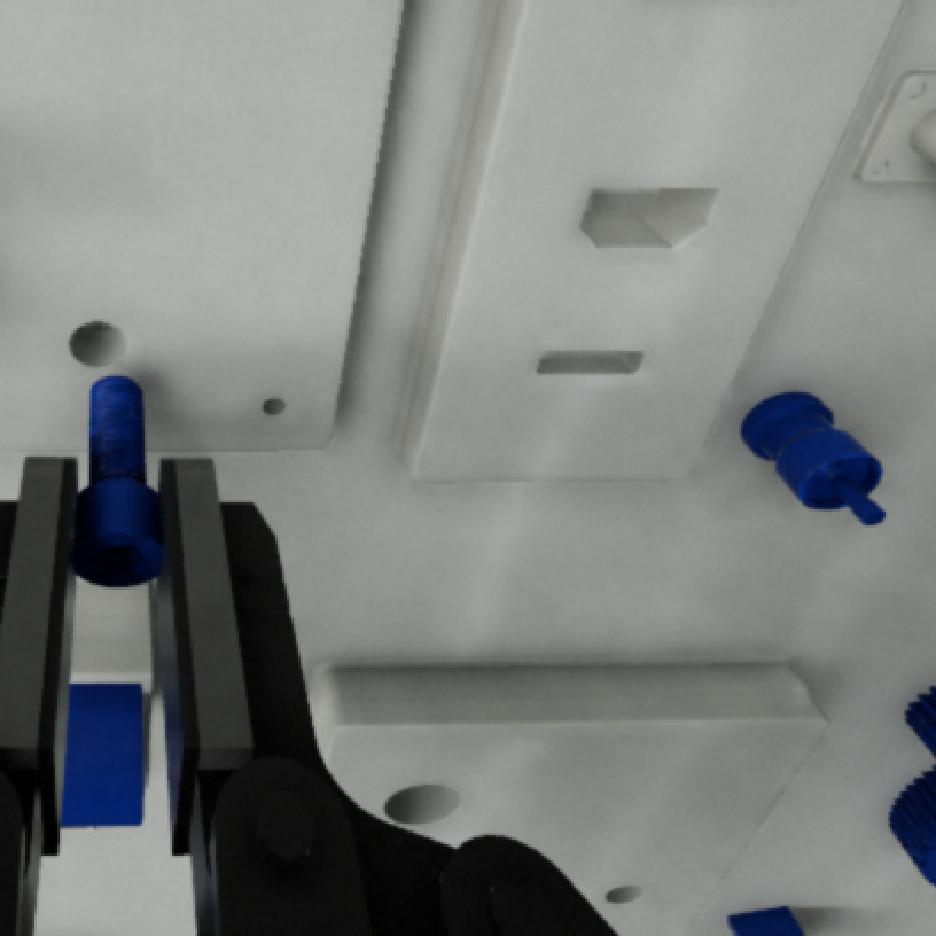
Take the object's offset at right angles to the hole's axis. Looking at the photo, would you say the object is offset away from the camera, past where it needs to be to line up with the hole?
Yes
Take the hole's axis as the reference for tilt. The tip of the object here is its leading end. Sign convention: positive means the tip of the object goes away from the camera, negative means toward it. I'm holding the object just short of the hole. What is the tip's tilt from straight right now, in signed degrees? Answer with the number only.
-6
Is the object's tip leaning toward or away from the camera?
It's leaning toward the camera.
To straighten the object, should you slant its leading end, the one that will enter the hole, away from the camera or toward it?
away
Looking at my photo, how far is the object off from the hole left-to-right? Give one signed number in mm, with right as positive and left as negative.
+3 mm
